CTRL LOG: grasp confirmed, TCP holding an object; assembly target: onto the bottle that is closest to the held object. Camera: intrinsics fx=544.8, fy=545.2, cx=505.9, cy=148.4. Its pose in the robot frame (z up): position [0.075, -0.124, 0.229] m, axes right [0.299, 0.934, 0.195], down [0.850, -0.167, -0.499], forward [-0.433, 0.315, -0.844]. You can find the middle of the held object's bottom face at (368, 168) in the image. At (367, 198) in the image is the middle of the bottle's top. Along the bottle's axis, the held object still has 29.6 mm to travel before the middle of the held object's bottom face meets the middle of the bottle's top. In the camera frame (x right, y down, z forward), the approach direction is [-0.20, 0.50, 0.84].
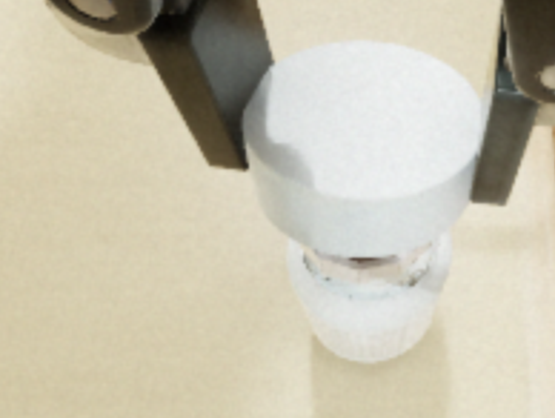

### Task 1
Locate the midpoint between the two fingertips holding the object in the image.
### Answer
(371, 148)
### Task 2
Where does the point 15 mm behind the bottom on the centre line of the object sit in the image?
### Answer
(370, 114)
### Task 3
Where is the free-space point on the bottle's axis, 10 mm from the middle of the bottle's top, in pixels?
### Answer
(366, 181)
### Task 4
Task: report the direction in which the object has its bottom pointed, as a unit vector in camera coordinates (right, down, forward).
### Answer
[-0.19, 0.70, 0.69]
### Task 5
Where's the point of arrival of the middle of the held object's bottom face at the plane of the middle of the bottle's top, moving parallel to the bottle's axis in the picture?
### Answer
(371, 223)
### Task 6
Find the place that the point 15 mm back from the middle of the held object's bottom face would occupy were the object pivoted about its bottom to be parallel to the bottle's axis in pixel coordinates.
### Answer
(367, 130)
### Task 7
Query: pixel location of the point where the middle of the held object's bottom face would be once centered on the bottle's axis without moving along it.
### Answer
(364, 140)
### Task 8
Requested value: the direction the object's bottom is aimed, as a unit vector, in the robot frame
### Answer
[0.25, -0.08, -0.97]
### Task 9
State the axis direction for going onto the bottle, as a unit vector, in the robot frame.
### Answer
[0.00, 0.00, -1.00]
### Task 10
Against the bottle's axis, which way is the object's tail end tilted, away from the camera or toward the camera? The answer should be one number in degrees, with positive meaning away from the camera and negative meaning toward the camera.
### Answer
15
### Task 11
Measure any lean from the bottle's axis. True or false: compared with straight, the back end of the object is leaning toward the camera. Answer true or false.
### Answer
false
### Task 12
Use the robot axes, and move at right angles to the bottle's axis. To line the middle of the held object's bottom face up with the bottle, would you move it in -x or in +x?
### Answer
-x
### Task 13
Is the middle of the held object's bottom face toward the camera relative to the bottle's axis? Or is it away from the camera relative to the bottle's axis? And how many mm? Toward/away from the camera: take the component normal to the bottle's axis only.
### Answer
toward, 6.9 mm
